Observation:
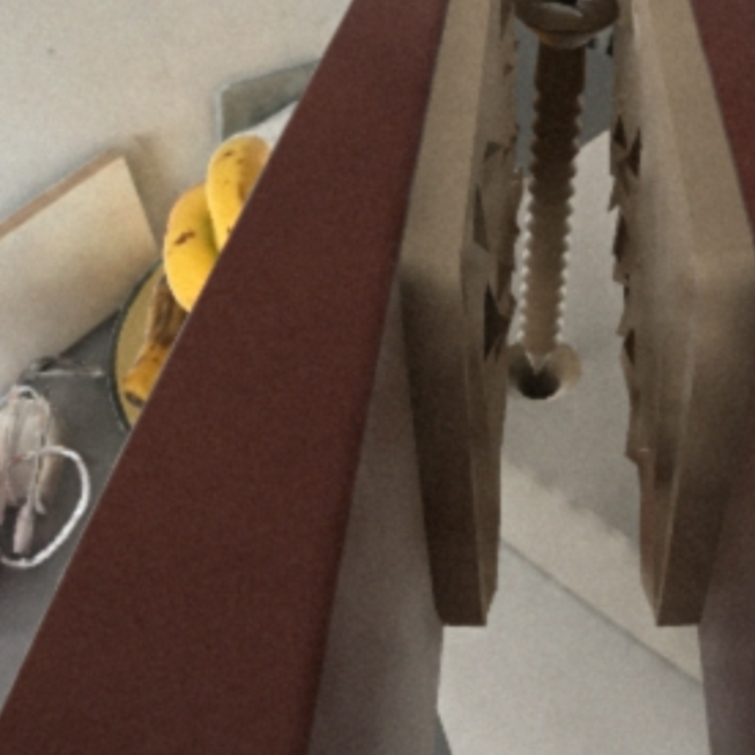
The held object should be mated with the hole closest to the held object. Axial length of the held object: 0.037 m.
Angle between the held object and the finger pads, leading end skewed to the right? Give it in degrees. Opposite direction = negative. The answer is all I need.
-4
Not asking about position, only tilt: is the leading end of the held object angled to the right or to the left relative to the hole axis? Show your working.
Leading end at (536, 375)
30 mm back along its center line: (559, 83)
If it were straight, that would be at (511, 76)
The difference has a component of 47.5 px to the right
At about 14.89 px/mm, that's 47.5 / 14.89 = 3.2 mm
Its tail end leans asin(3.2 / 30) = 6° that way, so its leading end points to the left
Final answer: Left
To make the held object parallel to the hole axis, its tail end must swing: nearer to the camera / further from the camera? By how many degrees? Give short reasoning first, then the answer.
If it were straight, the held object would be seen about 42° from end-on
It's seen about 40° from end-on
Its tail end leans 42 - 40 = 2° nearer to the camera, so its leading end points further from the camera
Final answer: Further, 2°
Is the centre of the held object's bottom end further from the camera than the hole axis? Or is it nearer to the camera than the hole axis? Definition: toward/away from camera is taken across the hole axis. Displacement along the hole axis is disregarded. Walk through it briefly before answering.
Leading end at (536, 375), hole at (537, 369)
Gap along the axis ≈ 1.2 mm
Pushed straight in, it lands at (537, 384)
Its miss has a component of 15.7 px nearer to the camera
Scale that way ≈ 8.53 px/mm
Offset = 15.7 / 8.53 = 1.8 mm
Final answer: Nearer
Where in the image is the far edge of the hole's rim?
(535, 342)
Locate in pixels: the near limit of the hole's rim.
(539, 397)
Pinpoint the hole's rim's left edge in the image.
(499, 372)
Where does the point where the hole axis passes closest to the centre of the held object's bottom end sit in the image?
(536, 359)
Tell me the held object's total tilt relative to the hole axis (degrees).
6°
